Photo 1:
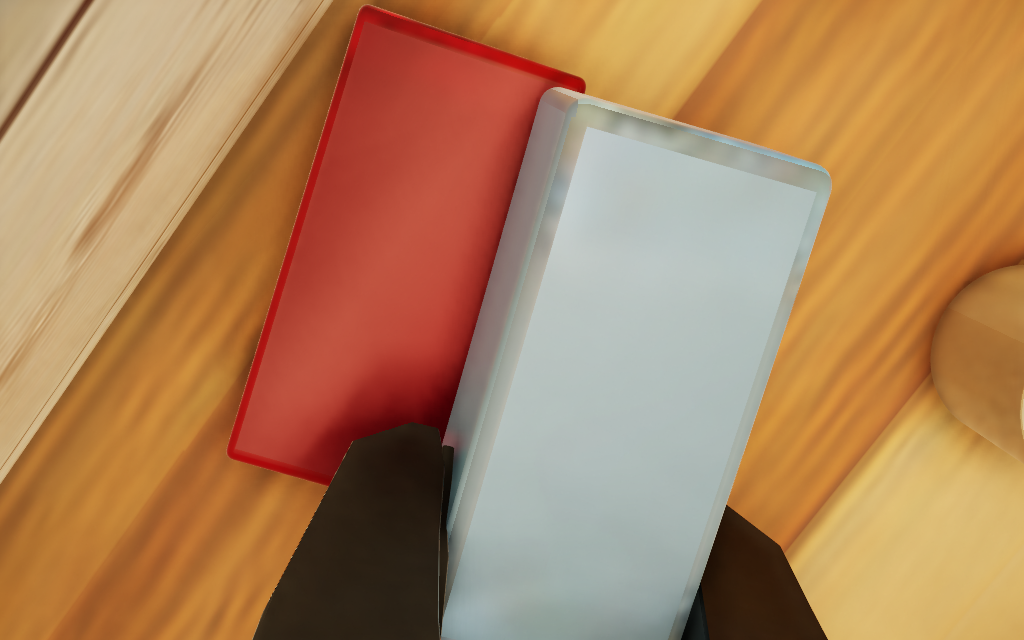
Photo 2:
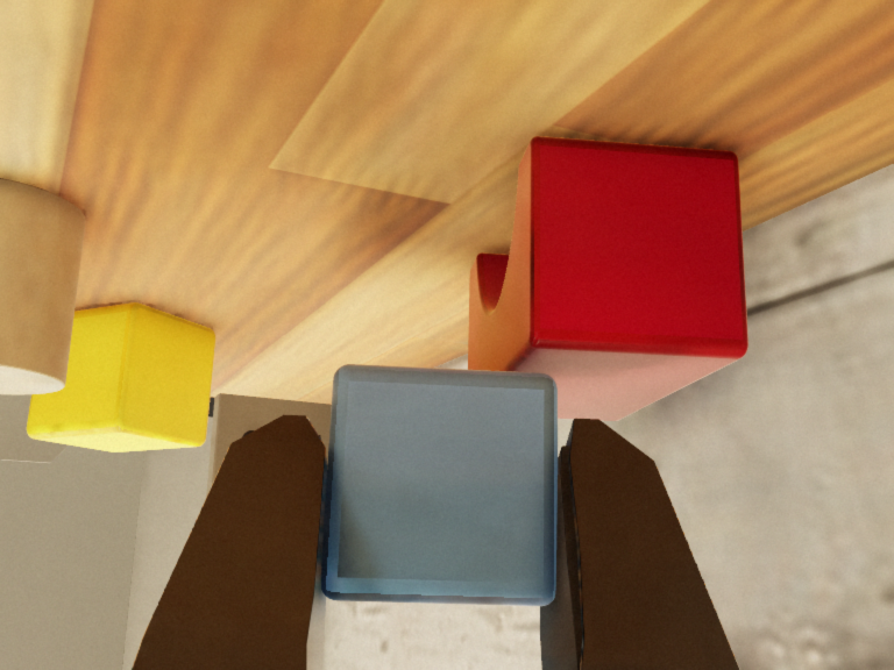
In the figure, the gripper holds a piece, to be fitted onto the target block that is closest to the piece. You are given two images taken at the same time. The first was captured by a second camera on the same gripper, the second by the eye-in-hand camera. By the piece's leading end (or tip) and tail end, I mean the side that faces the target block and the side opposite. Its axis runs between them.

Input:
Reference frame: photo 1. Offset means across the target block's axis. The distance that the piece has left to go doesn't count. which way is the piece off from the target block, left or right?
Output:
right
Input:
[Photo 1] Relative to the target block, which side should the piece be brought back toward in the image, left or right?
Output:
Left
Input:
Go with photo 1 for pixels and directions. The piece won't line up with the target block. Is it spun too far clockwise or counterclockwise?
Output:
It's spun 3° too far counterclockwise.
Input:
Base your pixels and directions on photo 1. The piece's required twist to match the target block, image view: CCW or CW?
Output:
CW
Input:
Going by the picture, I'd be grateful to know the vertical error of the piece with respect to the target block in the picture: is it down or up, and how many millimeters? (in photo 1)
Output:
Down, 8.9 mm
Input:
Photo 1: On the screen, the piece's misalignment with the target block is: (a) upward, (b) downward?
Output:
(b) downward
